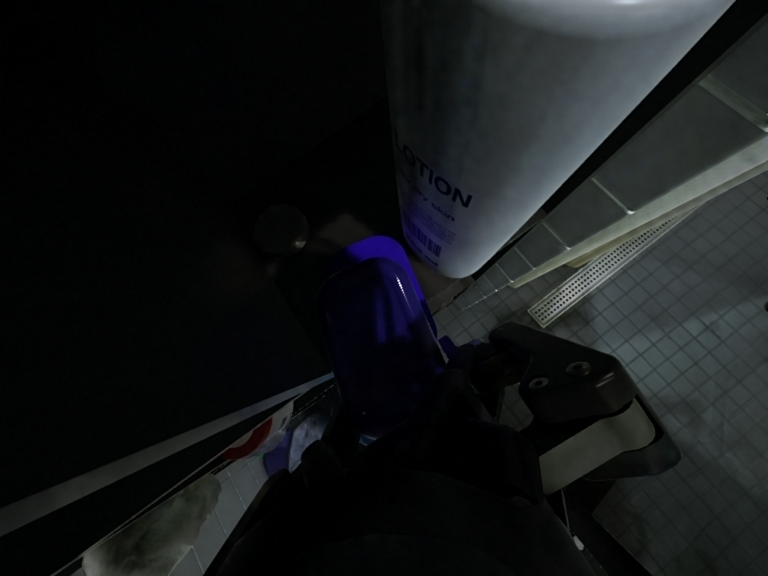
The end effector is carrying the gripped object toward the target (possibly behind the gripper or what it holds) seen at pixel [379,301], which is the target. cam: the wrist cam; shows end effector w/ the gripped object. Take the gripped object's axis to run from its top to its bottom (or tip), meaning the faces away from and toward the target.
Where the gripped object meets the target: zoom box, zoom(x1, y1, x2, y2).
zoom(220, 176, 620, 576)
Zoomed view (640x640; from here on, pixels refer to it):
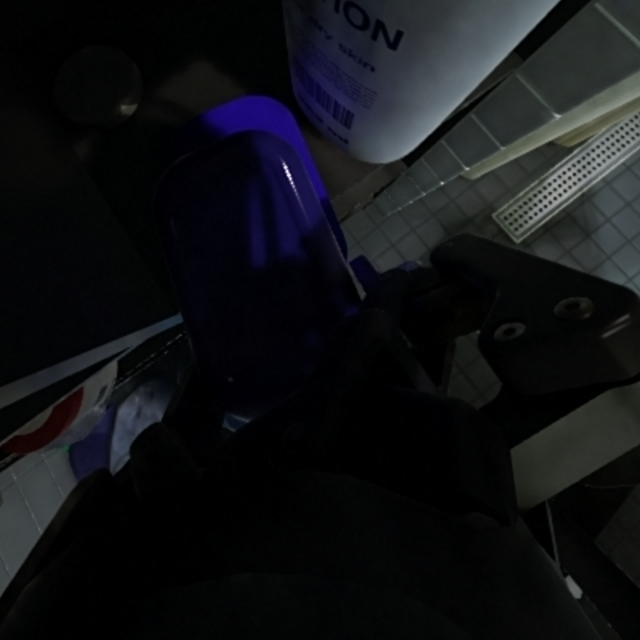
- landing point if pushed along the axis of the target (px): [262, 264]
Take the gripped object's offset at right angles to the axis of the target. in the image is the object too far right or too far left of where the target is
too far right
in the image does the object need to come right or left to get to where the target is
left
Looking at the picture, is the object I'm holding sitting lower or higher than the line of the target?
lower
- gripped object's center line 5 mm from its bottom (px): [250, 264]
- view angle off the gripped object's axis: 14°
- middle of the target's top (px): [255, 200]
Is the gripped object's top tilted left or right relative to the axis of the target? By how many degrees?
left, 6°
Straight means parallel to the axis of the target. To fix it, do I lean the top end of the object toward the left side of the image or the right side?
Right side
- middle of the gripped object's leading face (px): [253, 265]
